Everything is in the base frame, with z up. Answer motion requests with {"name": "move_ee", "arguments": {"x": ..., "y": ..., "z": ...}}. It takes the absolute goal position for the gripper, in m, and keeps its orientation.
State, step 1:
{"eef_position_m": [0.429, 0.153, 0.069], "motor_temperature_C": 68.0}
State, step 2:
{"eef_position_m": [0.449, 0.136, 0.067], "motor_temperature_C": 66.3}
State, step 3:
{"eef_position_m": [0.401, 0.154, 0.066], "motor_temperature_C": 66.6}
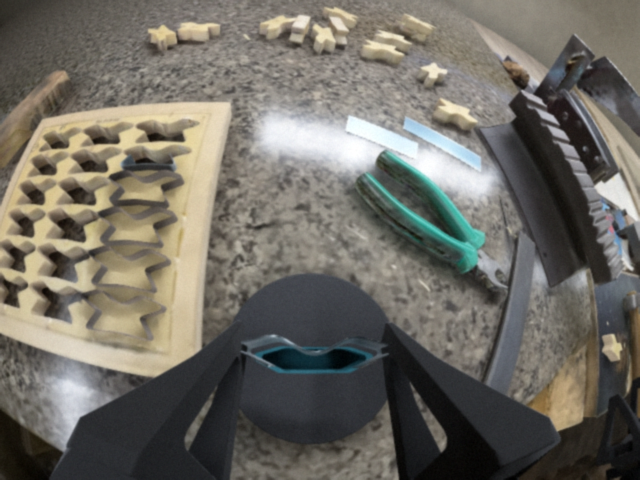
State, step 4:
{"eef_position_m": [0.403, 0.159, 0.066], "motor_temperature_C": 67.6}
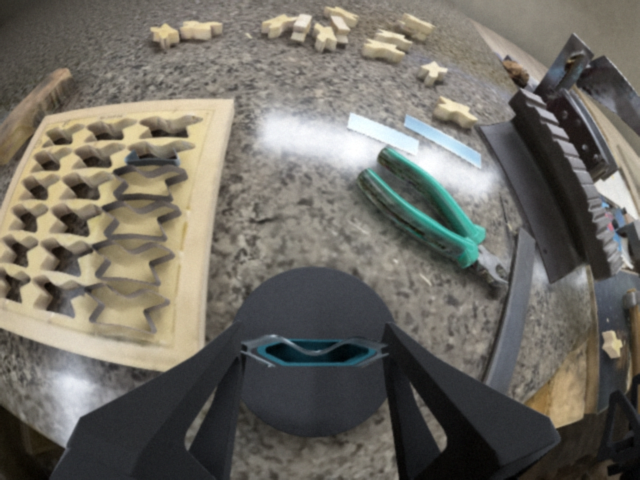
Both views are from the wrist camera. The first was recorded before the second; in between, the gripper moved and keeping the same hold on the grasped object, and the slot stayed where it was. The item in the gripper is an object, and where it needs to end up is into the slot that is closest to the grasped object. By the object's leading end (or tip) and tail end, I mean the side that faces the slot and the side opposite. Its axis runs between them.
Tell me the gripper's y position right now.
0.159

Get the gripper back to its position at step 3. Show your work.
Now at [0.403, 0.159, 0.066]
Move by [-0.002, -0.005, 0.000]
x: 0.403 - 0.002 = 0.401
y: 0.159 - 0.005 = 0.154
z: 0.066 + 0.000 = 0.066
=> {"name": "move_ee", "arguments": {"x": 0.401, "y": 0.154, "z": 0.066}}

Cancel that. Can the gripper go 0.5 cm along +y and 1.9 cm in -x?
{"name": "move_ee", "arguments": {"x": 0.384, "y": 0.164, "z": 0.066}}
